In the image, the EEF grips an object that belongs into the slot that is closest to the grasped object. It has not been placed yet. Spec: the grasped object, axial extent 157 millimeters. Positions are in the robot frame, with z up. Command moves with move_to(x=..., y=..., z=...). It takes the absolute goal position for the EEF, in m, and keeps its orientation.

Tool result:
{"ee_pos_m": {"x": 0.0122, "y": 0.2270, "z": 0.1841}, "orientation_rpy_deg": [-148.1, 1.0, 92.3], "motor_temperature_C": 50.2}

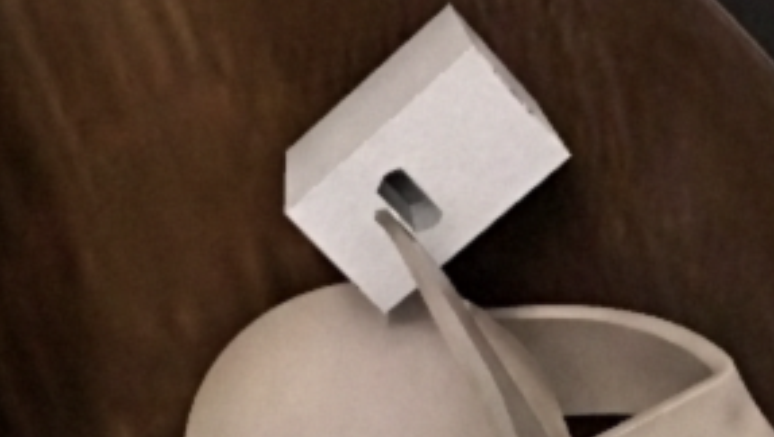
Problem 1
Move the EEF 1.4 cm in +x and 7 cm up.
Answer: move_to(x=0.0262, y=0.2270, z=0.2541)
